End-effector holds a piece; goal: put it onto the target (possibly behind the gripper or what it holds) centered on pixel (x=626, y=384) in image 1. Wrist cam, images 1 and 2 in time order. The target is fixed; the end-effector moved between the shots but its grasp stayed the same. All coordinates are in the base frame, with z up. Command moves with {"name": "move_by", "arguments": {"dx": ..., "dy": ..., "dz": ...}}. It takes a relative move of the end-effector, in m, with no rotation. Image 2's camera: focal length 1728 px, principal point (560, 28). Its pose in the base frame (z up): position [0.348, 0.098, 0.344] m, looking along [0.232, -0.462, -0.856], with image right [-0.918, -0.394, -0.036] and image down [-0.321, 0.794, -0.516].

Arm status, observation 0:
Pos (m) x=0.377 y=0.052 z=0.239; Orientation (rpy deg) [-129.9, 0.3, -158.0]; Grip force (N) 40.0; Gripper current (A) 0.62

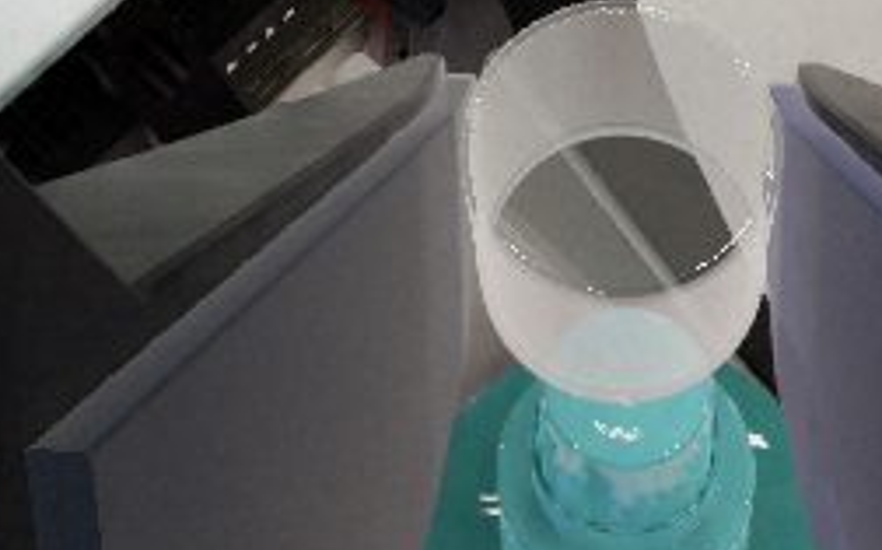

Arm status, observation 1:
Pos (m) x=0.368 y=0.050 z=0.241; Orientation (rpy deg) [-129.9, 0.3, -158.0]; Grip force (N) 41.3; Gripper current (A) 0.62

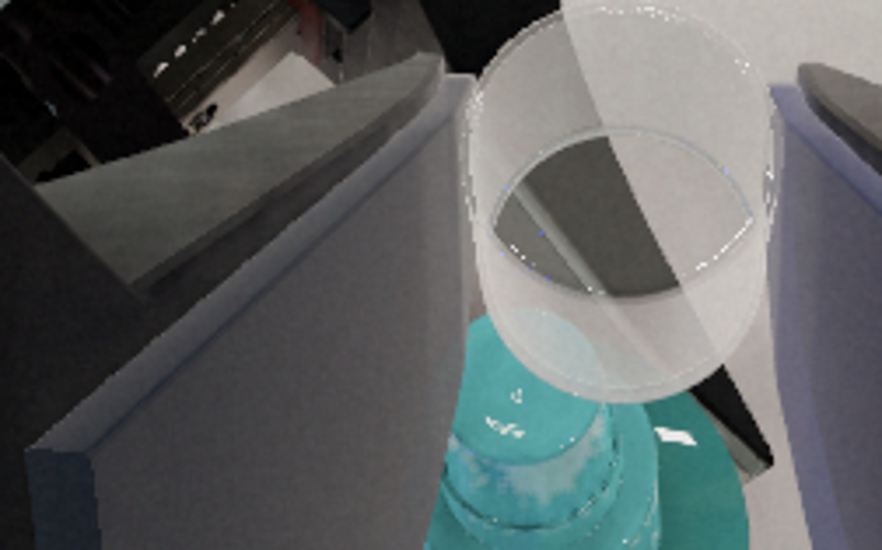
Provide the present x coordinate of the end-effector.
0.368 m
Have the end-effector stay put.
{"name": "move_by", "arguments": {"dx": 0.000, "dy": 0.000, "dz": 0.000}}
